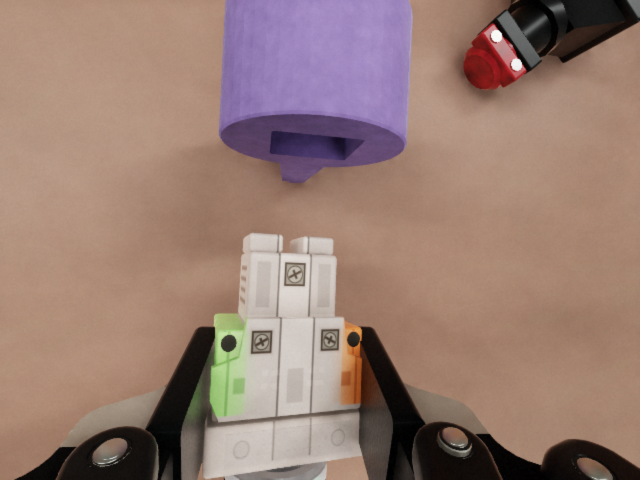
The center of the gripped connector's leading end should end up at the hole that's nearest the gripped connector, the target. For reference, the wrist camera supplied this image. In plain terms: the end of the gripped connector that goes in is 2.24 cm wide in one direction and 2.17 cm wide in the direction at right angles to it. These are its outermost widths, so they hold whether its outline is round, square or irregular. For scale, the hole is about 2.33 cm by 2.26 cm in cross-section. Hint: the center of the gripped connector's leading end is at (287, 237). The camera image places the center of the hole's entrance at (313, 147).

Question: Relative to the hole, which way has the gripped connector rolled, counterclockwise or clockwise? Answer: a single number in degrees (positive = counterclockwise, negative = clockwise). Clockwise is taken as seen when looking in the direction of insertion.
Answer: -9
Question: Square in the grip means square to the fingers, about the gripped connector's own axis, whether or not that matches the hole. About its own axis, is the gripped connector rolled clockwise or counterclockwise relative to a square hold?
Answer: clockwise
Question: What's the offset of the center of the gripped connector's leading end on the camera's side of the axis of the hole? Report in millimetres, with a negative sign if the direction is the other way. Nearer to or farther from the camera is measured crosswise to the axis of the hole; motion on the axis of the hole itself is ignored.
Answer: -1.4
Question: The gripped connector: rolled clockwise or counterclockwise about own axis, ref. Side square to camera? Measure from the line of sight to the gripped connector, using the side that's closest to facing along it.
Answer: clockwise
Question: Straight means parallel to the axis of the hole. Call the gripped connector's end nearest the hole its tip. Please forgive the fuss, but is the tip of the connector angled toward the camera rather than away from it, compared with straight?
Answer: No
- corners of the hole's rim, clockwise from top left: (271, 130), (366, 140), (344, 160), (269, 153)
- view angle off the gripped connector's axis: 85°
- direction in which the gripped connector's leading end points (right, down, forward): [0.04, -1.00, 0.08]
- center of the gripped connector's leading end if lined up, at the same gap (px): (308, 238)
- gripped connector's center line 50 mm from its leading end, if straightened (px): (278, 417)
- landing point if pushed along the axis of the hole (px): (291, 147)
